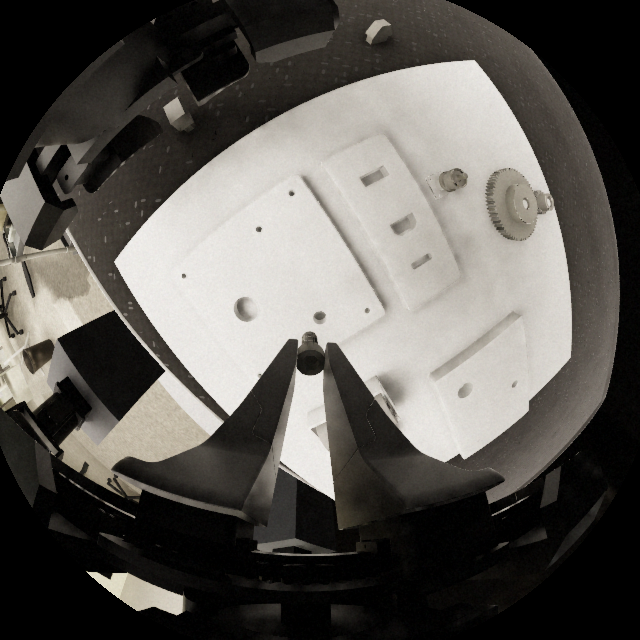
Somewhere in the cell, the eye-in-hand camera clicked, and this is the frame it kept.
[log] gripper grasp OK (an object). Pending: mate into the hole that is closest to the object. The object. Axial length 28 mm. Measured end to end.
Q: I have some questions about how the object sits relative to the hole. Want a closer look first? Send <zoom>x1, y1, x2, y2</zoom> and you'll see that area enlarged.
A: <zoom>260, 290, 360, 390</zoom>
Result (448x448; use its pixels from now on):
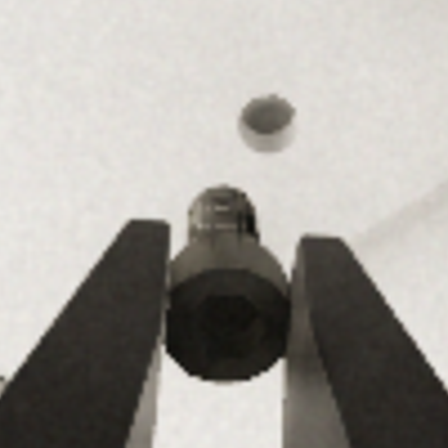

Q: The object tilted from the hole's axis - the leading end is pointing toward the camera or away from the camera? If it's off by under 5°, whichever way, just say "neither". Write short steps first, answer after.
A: If it were straight, the object would be seen about 23° from end-on
It's seen about 22° from end-on
Its rear end leans 23 - 22 = 1° toward the camera, so its leading end points away from the camera
Final answer: neither

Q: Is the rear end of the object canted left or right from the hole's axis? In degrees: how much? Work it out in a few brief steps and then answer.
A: Leading end at (221, 215)
20 mm back along its center line: (225, 289)
If it were straight, that would be at (221, 291)
The difference has a component of 3.8 px right
At about 9.96 px/mm, that's 3.8 / 9.96 = 0.4 mm
Its rear end leans asin(0.4 / 20) = 1° that way, so its leading end points left
Final answer: 1° right

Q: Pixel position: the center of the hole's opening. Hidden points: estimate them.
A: (269, 125)

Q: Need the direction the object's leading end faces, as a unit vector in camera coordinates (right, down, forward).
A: [-0.06, -0.30, 0.95]

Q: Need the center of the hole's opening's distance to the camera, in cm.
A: 15.6 cm

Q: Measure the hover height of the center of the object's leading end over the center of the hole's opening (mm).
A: 33.3

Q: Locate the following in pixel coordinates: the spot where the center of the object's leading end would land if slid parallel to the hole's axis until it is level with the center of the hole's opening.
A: (222, 128)
